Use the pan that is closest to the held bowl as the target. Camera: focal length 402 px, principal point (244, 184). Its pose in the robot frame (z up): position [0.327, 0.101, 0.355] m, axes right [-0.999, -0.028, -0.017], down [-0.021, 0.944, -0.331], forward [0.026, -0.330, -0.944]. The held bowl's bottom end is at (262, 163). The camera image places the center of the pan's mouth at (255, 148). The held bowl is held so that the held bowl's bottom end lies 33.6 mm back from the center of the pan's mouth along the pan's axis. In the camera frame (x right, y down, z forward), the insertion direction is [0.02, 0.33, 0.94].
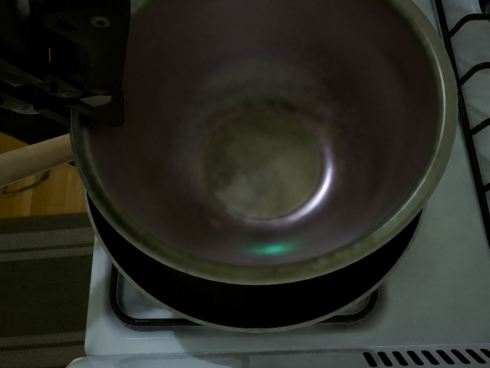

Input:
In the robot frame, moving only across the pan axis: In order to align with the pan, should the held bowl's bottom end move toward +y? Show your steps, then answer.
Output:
Move to the right ≈ -5.3 mm, along [-1.00, 0.02, 0.00]
Move away from the viewer ≈ 25.4 mm, along [-0.02, -1.00, 0.00]
y: -5.3 × 0.02 + 25.4 × -1.0 = -25.5 mm
Answer: no
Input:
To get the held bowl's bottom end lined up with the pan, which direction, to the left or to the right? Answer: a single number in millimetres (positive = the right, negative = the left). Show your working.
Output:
Leading end at (262, 163), pan at (255, 148)
Gap along the axis ≈ 33.6 mm
Pushed straight in, it lands at (261, 180)
Its miss has a component of 6.9 px to the right
Scale that way ≈ 1.32 px/mm
Offset = 6.9 / 1.32 = 5.2 mm
Answer: -5.2
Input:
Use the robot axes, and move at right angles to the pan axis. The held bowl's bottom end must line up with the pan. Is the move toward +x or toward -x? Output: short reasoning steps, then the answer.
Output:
Move to the right ≈ -5.3 mm, along [-1.00, 0.02, 0.00]
Move away from the viewer ≈ 25.4 mm, along [-0.02, -1.00, 0.00]
x: -5.3 × -1.0 + 25.4 × -0.02 = 4.8 mm
Answer: +x
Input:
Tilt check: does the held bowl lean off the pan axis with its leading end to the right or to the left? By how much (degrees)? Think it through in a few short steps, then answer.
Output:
Leading end at (262, 163)
50 mm back along its center line: (259, 127)
If it were straight, that would be at (264, 128)
The difference has a component of 4.7 px to the left
At about 1.81 px/mm, that's 4.7 / 1.81 = 2.6 mm
Its rear end leans asin(2.6 / 50) = 3° that way, so its leading end points to the right
Answer: 3° right
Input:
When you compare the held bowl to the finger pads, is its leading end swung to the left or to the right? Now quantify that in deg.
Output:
10° left
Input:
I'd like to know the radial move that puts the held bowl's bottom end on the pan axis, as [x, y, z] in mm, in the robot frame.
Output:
[4.8, -25.5, 0.0]
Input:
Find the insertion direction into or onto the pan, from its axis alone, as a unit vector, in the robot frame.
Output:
[0.00, 0.00, -1.00]
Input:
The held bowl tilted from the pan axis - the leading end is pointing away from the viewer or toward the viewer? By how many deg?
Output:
1° toward
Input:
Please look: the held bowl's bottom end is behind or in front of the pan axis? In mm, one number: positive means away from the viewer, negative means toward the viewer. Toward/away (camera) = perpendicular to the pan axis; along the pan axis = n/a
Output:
-25.4
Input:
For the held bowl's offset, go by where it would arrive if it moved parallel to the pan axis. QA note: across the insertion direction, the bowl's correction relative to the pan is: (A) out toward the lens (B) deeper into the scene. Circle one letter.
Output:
B
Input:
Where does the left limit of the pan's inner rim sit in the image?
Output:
(88, 143)
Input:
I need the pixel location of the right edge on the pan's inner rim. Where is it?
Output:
(426, 154)
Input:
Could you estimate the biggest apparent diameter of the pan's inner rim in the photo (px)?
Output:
340
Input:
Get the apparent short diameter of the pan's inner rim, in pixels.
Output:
312
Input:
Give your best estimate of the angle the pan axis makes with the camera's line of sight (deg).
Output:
24
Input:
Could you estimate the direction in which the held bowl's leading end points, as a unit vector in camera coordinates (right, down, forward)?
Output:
[0.07, 0.34, 0.94]
